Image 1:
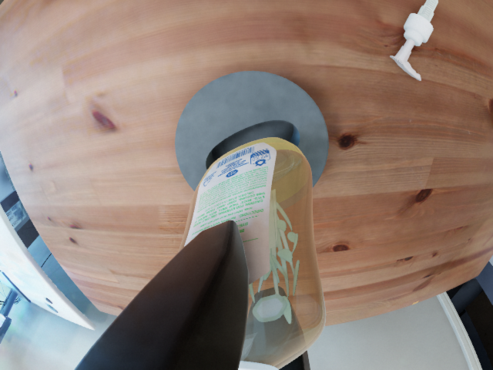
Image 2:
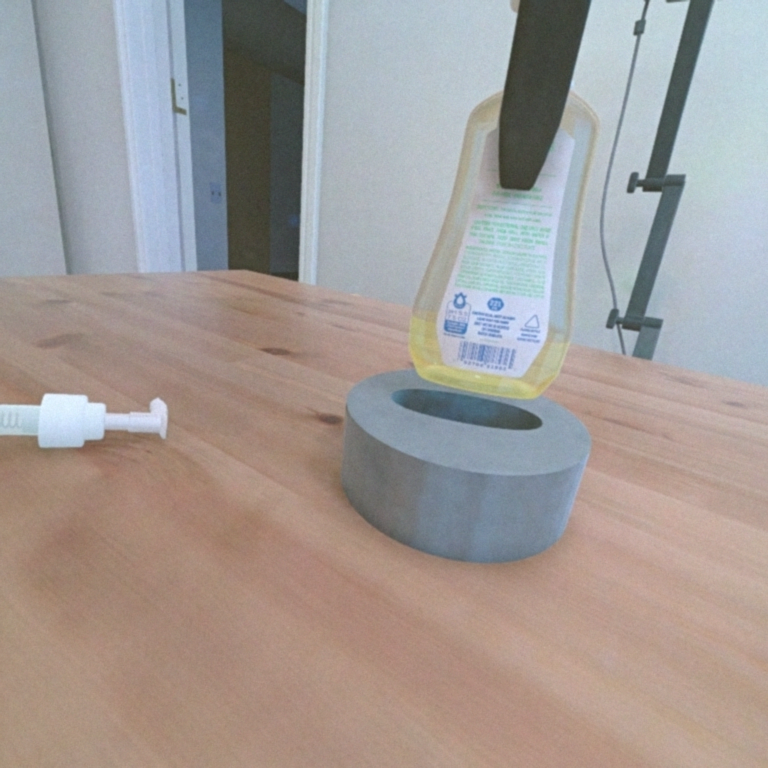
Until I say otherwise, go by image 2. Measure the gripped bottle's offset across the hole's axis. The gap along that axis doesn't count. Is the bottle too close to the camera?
No.

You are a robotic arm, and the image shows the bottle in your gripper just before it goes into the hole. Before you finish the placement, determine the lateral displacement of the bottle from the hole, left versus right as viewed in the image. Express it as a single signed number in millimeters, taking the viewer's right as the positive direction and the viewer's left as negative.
+3 mm

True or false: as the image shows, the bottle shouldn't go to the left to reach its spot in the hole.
False
